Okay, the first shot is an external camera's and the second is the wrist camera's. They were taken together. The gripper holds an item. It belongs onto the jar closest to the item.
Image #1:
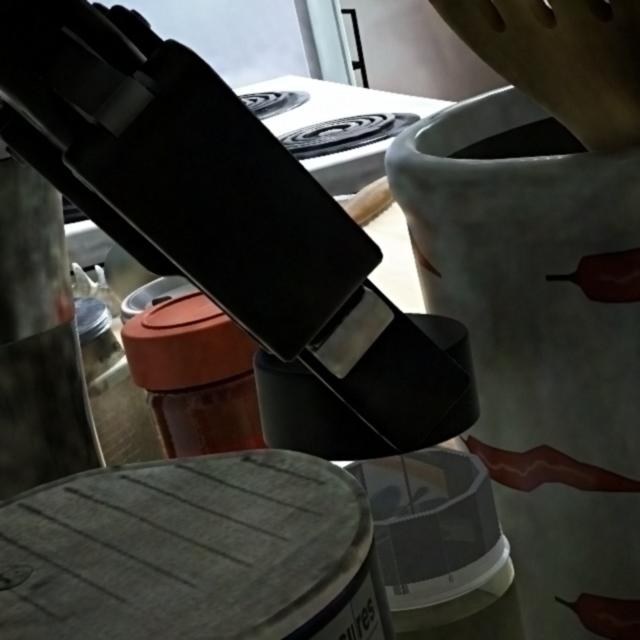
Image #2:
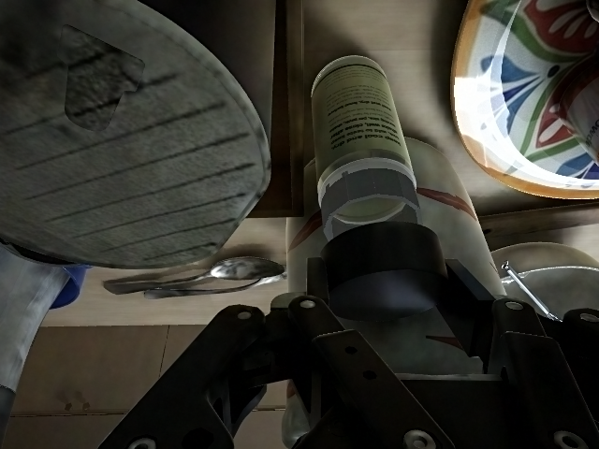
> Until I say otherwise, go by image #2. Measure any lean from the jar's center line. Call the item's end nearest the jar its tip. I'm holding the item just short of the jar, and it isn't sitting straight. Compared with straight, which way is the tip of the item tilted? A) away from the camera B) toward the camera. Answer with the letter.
B

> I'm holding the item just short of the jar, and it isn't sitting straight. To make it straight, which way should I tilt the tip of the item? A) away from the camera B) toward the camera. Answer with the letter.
A

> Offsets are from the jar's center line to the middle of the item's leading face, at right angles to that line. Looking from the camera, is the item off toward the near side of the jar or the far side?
Near side
